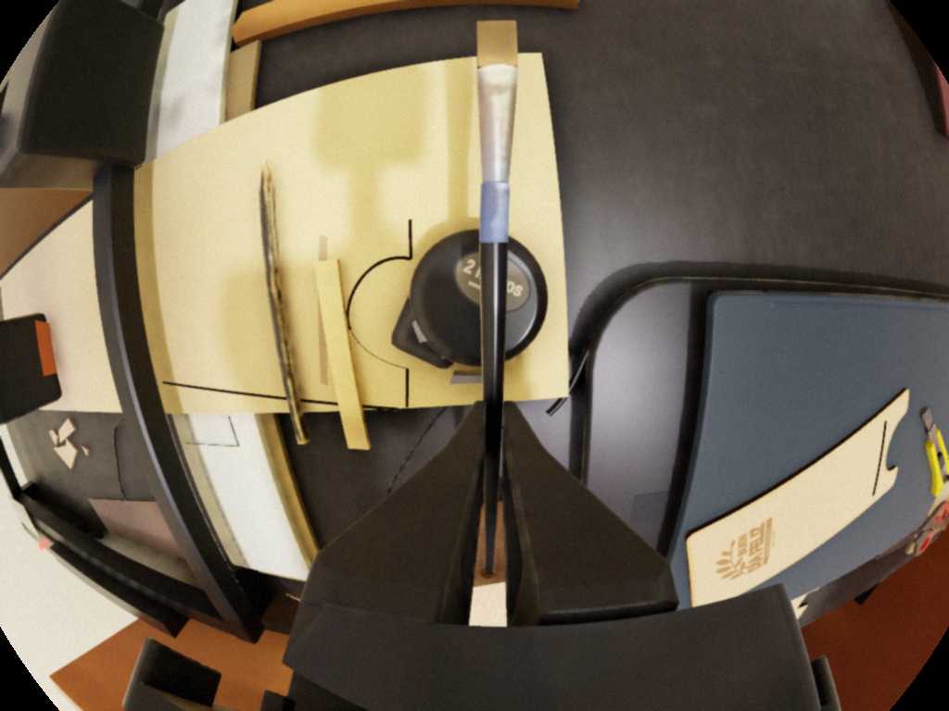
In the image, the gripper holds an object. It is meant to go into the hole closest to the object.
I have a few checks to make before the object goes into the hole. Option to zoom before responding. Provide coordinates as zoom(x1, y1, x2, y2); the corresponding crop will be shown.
zoom(440, 510, 540, 610)
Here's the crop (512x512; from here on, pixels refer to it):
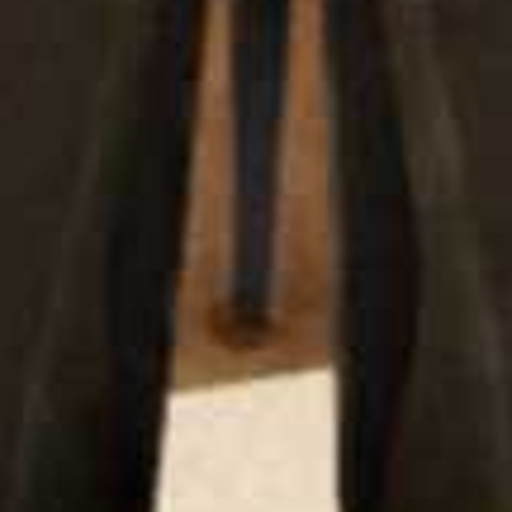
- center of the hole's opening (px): (243, 322)
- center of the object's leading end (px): (251, 314)
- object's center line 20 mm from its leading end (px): (258, 153)
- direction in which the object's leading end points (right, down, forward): [0.00, 0.95, 0.32]
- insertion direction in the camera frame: [-0.01, 0.97, 0.25]
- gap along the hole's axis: 1.2 mm
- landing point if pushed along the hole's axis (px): (251, 323)
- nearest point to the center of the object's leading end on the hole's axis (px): (243, 313)
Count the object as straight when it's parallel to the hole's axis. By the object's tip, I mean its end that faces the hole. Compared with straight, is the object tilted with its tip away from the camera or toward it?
It's tilted with its tip away from the camera.
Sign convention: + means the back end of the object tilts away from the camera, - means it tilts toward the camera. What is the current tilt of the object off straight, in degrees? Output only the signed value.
-4
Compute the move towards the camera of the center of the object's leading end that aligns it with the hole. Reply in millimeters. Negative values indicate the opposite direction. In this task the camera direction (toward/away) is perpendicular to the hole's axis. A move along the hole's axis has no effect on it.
0.0
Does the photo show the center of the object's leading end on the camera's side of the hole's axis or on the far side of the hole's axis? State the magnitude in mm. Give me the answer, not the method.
0.0 mm
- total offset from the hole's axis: 0.6 mm
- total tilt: 4 deg
